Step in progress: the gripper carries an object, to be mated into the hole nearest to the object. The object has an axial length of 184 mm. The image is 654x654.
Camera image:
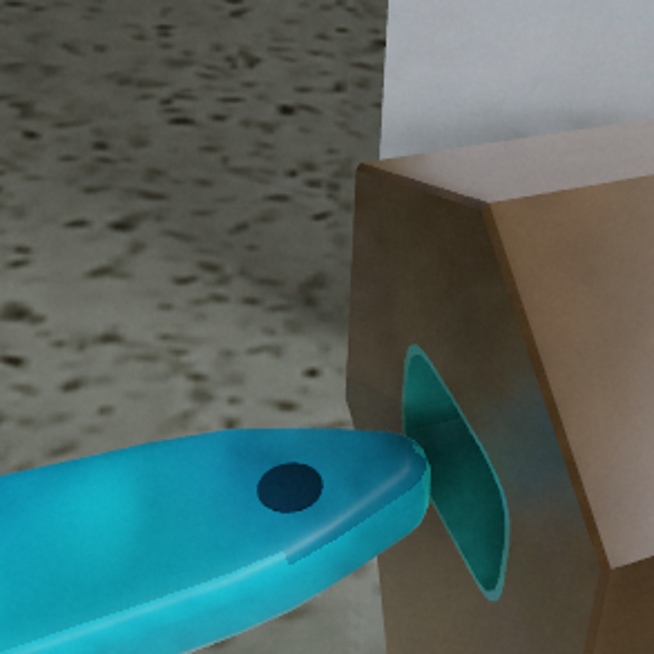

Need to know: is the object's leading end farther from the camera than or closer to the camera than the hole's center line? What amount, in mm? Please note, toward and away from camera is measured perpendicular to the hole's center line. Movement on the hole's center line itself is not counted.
Closer, 2.0 mm
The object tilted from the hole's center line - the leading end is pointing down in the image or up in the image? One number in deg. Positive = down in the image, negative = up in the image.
-1
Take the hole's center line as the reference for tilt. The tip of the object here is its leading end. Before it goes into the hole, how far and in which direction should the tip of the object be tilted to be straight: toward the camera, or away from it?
2° away from the camera
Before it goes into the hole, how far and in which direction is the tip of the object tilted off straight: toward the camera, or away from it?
2° toward the camera
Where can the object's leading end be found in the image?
(427, 472)
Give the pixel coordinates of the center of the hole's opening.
(452, 470)
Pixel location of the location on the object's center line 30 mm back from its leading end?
(40, 580)
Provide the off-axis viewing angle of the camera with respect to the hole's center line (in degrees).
72°
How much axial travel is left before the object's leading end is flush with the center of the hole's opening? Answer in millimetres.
2.8 mm
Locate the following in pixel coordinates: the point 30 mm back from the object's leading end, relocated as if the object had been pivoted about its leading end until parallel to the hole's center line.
(40, 572)
